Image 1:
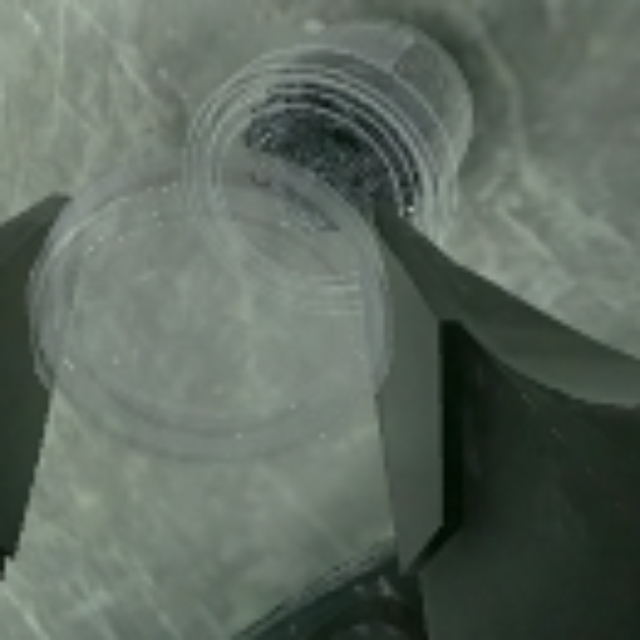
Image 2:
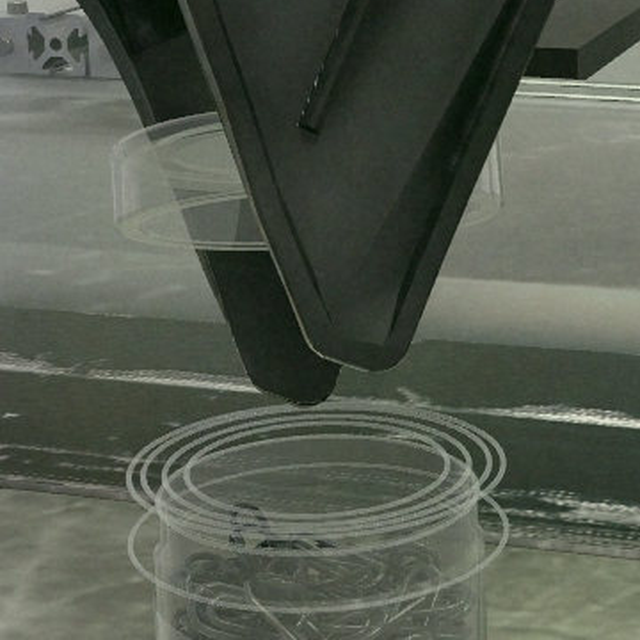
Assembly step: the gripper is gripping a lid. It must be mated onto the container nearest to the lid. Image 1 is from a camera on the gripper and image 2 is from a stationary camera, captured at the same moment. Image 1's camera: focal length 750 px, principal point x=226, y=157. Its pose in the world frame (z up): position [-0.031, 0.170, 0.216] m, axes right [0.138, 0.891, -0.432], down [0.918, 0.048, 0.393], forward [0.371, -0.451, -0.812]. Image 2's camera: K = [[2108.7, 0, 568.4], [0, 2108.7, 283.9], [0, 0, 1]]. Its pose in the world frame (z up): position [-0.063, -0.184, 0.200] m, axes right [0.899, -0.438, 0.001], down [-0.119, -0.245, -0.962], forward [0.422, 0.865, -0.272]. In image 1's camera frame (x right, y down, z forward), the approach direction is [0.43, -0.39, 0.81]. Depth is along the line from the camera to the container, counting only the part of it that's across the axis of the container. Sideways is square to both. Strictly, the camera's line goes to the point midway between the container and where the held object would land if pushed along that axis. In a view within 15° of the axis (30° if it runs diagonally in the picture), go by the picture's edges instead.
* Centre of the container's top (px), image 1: x=303, y=197
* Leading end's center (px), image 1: x=211, y=295
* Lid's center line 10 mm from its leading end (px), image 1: x=208, y=335
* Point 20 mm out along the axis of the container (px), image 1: x=267, y=243
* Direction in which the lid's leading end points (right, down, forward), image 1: [0.05, -0.47, 0.88]
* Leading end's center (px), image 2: x=311, y=221
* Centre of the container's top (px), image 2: x=317, y=462
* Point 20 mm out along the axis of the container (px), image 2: x=313, y=340
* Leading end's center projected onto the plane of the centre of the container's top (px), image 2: x=320, y=466
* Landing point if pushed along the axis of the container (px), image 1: x=294, y=195

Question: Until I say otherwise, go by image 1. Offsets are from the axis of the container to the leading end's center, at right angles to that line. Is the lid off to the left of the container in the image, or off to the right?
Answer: It's off to the left.

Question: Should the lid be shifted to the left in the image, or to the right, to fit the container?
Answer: It should be shifted to the right.

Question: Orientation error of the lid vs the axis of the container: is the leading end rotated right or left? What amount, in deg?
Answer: Left, 21 degrees

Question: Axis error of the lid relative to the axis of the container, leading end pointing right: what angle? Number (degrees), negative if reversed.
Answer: -21

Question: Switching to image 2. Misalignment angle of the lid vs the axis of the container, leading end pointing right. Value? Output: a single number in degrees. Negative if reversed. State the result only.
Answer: 2

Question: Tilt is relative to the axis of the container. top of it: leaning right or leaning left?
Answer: left

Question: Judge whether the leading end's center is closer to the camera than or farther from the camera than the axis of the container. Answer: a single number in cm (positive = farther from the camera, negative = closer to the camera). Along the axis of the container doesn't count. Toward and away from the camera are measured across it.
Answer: -0.2

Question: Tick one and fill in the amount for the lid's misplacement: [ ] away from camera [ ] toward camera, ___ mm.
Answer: Toward camera, 2 mm
